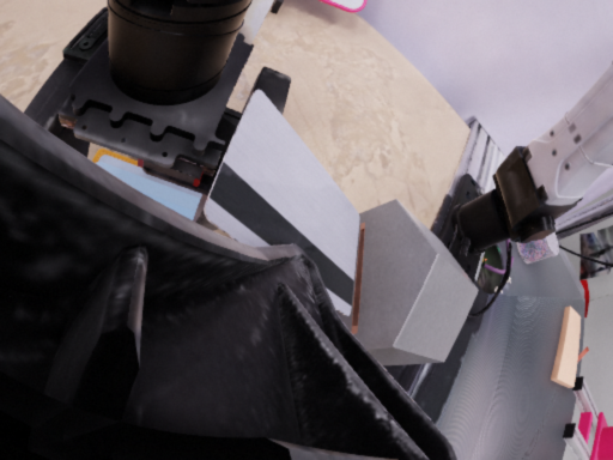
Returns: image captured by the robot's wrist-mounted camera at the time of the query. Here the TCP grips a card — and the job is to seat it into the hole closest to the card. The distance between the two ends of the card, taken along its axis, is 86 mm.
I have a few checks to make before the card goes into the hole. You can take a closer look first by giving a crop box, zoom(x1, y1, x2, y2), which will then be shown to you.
zoom(100, 90, 460, 450)
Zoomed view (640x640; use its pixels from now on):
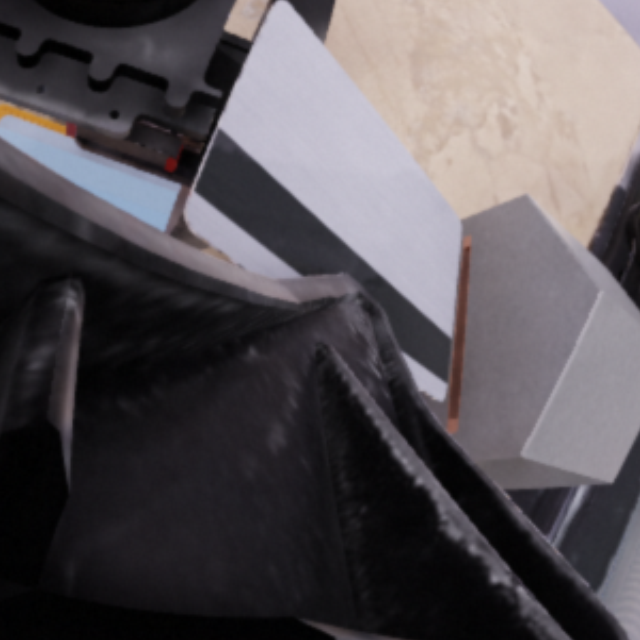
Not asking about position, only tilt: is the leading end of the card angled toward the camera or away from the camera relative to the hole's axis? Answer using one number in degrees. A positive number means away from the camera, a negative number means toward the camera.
+12
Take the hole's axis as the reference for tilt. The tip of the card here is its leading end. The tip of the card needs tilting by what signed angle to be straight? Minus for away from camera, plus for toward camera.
+12°
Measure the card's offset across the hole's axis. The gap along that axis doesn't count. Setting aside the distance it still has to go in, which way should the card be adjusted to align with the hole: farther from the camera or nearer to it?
Farther
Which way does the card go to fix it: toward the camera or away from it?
Away from the camera, 11.2 mm.
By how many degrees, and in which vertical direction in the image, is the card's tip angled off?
9° down
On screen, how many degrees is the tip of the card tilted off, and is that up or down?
9°, down
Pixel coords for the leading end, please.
(453, 306)
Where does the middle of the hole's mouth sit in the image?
(460, 327)
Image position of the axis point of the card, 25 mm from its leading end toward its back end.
(409, 262)
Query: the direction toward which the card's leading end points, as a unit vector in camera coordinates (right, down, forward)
[0.52, 0.49, 0.69]
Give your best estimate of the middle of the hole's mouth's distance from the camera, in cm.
17.2 cm
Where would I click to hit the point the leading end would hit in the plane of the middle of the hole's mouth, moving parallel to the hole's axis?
(491, 329)
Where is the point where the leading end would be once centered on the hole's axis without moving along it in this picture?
(422, 306)
